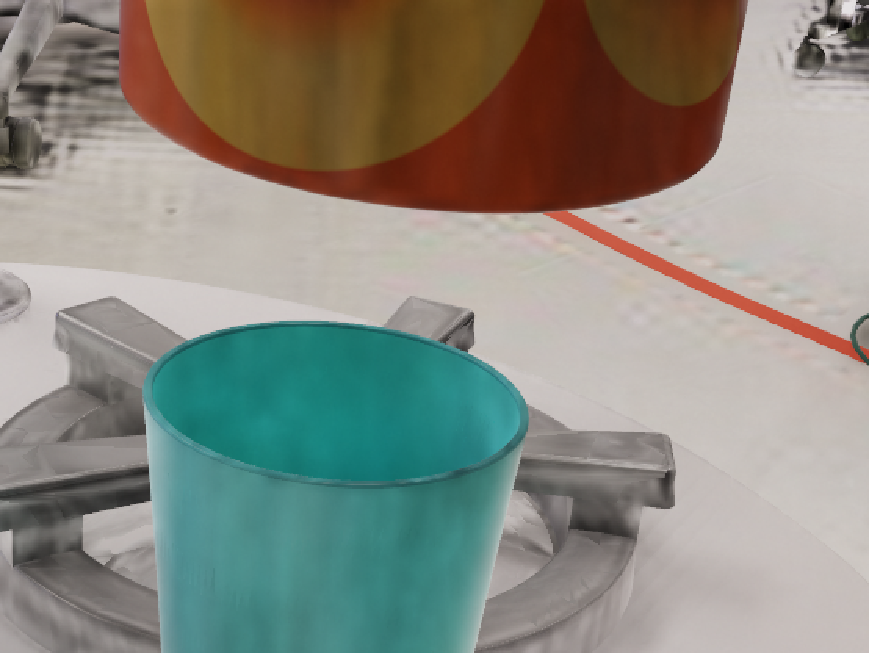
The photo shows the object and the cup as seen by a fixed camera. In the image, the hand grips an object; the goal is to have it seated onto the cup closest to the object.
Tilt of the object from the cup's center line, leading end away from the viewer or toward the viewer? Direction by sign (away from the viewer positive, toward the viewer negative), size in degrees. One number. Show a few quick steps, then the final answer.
If it were straight, the object would be seen about 76° from end-on
It's seen about 72° from end-on
Its upper end leans 76 - 72 = 4° toward the viewer, so its leading end points away from the viewer
Answer: 4
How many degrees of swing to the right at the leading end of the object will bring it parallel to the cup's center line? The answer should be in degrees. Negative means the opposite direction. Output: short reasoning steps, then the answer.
Leading end at (421, 102)
10 mm back along its center line: (430, 12)
If it were straight, that would be at (430, 11)
The difference has a component of 0.4 px to the right
At about 9.39 px/mm, that's 0.4 / 9.39 = 0.0 mm
Its upper end leans asin(0.0 / 10) = 0° that way
Answer: 0
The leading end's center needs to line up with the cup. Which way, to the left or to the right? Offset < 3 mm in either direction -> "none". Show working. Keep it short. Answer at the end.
Leading end at (421, 102), cup at (337, 392)
Gap along the axis ≈ 41.0 mm
Pushed straight on, it lands at (387, 438)
Its miss has a component of 53.9 px to the right
Scale that way ≈ 8.15 px/mm
Offset = 53.9 / 8.15 = 6.6 mm
Answer: Left
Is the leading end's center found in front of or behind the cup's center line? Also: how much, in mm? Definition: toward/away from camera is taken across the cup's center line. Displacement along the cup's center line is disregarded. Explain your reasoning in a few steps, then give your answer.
Leading end at (421, 102), cup at (337, 392)
Gap along the axis ≈ 41.0 mm
Pushed straight on, it lands at (387, 438)
Its miss has a component of 40.6 px toward the viewer
Scale that way ≈ 3.49 px/mm
Offset = 40.6 / 3.49 = 11.6 mm
Answer: 11.6 mm in front
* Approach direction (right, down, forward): [-0.09, 0.91, 0.40]
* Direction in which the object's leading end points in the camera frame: [-0.10, 0.88, 0.47]
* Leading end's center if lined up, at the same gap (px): (364, 72)
